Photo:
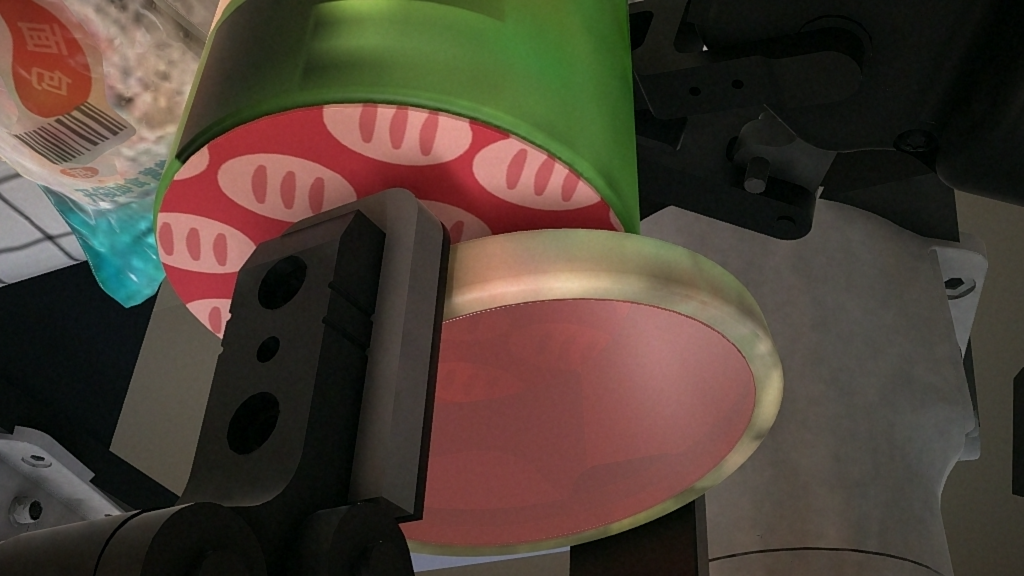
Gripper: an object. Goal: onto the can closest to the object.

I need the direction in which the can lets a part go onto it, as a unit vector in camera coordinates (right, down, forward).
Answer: [0.04, -0.80, 0.60]
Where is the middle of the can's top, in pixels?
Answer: (398, 283)
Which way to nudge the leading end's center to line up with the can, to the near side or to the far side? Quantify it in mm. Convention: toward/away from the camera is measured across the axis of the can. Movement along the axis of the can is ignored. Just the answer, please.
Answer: Near side, 11 mm
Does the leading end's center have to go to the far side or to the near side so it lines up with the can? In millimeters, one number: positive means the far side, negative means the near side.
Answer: -11
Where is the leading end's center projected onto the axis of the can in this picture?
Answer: (390, 340)
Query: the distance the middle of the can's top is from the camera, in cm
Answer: 14.2 cm
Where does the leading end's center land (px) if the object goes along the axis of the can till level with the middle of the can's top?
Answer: (526, 340)
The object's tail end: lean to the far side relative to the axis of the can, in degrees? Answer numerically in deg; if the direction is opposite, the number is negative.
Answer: -4
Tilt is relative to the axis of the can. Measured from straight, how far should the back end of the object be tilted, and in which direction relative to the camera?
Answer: 4°, away from the camera
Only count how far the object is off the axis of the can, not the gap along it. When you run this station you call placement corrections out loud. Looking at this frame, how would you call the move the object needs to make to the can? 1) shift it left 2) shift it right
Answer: 1
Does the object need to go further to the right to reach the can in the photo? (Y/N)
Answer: N
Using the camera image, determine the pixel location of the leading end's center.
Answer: (524, 395)
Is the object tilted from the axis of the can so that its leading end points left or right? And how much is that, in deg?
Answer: Left, 10 degrees
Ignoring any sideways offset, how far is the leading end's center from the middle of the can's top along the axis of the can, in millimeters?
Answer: 10 mm
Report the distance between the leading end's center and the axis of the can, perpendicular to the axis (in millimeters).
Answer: 22 mm
